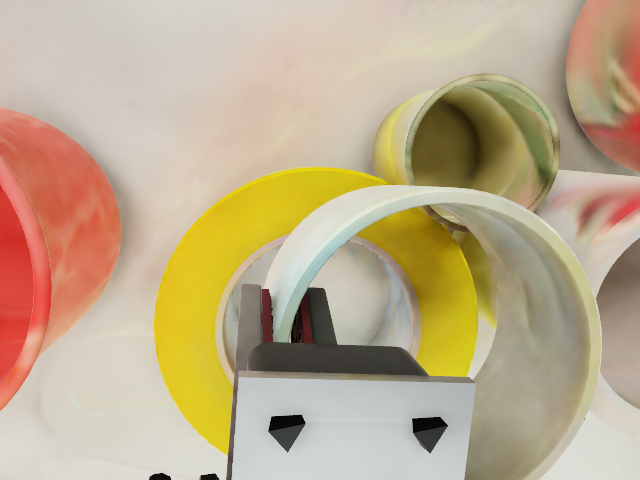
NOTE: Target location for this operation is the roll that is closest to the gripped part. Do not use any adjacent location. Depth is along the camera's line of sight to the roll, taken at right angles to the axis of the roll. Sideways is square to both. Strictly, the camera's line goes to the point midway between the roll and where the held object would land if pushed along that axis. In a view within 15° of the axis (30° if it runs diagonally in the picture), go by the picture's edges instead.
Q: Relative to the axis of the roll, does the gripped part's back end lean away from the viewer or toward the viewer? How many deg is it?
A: 1° toward

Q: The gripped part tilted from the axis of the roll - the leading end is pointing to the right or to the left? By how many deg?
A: 5° left

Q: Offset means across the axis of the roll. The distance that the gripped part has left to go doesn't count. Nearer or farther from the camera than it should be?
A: nearer

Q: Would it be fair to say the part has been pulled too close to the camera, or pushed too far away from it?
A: pulled
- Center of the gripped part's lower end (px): x=389, y=313
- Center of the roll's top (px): x=319, y=331
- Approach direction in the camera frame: [-0.07, -0.17, 0.98]
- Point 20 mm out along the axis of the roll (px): x=323, y=348
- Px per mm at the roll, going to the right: 2.4
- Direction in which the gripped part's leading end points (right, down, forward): [-0.15, -0.11, 0.98]
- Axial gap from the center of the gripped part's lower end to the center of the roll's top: 32.9 mm
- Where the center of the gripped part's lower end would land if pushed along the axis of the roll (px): x=373, y=290
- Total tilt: 5°
